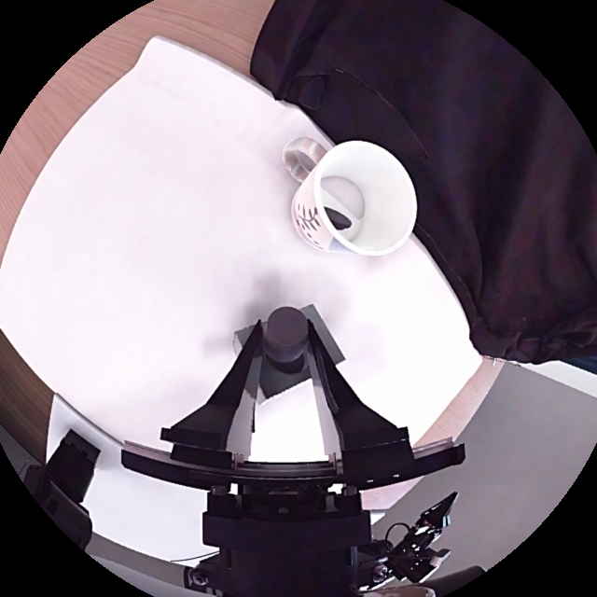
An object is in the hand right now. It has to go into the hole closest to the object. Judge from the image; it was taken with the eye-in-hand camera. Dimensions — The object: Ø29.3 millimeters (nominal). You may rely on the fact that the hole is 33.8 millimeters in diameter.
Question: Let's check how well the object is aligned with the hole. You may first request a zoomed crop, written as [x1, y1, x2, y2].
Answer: [210, 250, 340, 380]
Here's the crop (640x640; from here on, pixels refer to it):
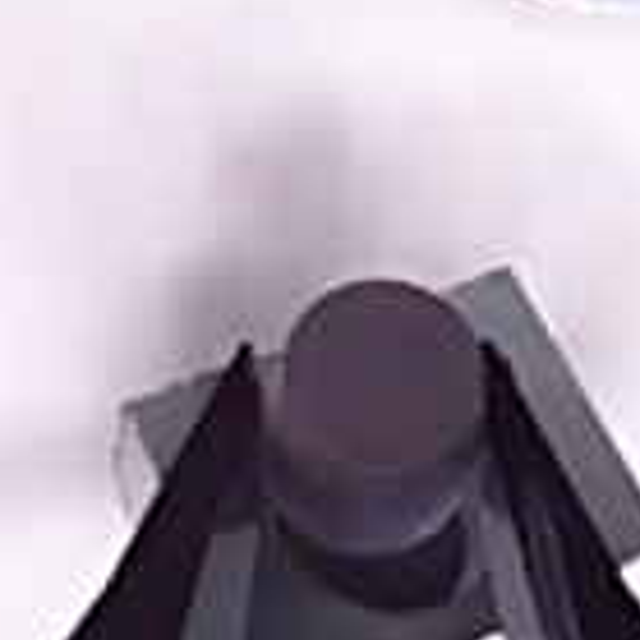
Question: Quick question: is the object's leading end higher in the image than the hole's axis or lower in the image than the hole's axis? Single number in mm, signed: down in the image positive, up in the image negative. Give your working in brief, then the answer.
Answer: Leading end at (365, 446), hole at (392, 493)
Gap along the axis ≈ 7.3 mm
Pushed straight in, it lands at (354, 465)
Its miss has a component of 24.4 px up in the image
Scale that way ≈ 6.7 px/mm
Offset = 24.4 / 6.7 = 3.6 mm
Final answer: -3.6
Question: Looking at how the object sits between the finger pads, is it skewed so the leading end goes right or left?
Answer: left
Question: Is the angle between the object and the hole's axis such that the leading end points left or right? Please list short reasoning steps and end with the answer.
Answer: Leading end at (365, 446)
30 mm back along its center line: (380, 385)
If it were straight, that would be at (421, 347)
The difference has a component of 39.1 px left
At about 8.96 px/mm, that's 39.1 / 8.96 = 4.4 mm
Its tail end leans asin(4.4 / 30) = 8° that way, so its leading end points right
Final answer: right
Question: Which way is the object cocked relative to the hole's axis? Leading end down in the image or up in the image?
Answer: up
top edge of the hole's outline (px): (394, 384)
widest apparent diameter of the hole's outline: 242 px
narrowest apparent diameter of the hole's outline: 220 px
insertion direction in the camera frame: [-0.26, 0.52, 0.81]
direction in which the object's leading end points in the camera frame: [-0.12, 0.40, 0.91]
